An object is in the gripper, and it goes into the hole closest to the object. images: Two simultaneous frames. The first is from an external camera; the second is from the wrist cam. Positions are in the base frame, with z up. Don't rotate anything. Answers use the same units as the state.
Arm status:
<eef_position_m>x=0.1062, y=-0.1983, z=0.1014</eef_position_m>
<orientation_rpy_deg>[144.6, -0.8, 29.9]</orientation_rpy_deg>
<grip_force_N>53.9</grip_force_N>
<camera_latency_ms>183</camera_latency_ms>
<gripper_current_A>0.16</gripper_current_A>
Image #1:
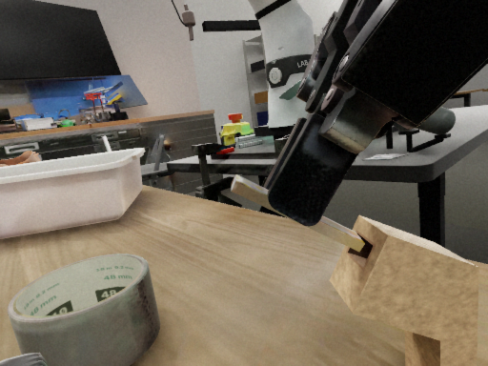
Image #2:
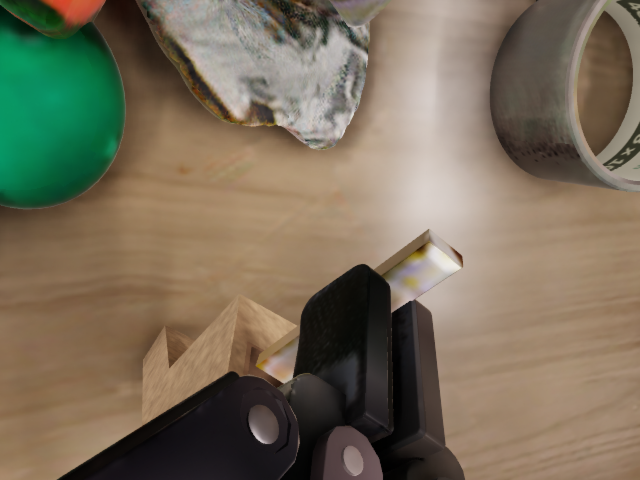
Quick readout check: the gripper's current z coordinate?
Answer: 0.1014 m
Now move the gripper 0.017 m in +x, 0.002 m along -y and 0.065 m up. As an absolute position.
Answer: x=0.1232, y=-0.2003, z=0.1664
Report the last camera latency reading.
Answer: 183 ms
